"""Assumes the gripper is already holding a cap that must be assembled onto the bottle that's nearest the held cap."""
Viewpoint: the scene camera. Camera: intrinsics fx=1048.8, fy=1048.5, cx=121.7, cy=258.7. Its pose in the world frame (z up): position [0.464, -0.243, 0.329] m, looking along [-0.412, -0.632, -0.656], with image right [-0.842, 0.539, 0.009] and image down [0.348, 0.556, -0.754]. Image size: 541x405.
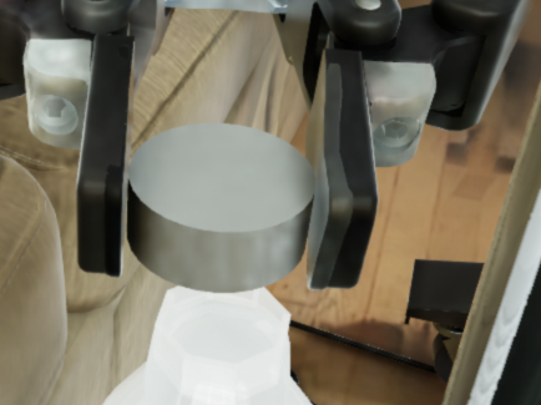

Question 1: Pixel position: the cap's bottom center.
[215, 233]
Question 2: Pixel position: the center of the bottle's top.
[223, 319]
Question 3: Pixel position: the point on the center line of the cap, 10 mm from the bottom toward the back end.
[220, 184]
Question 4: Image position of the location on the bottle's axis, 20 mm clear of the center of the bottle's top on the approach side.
[231, 233]
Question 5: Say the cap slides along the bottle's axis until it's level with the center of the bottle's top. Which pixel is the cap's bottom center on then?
[207, 323]
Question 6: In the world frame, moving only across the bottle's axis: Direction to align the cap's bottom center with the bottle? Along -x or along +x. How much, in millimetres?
3 mm -x
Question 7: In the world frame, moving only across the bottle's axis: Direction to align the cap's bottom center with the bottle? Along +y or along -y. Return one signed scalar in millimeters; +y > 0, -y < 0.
+1
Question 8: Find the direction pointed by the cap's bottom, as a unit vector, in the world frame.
[0.02, 0.01, -1.00]
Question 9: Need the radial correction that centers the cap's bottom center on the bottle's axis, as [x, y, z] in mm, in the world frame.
[-3.0, 0.6, 0.0]
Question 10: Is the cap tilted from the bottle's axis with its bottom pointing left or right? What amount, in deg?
0°
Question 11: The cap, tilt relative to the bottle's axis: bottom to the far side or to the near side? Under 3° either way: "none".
none
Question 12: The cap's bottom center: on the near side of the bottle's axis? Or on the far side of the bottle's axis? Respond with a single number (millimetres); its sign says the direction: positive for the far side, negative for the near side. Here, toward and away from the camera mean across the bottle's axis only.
-1
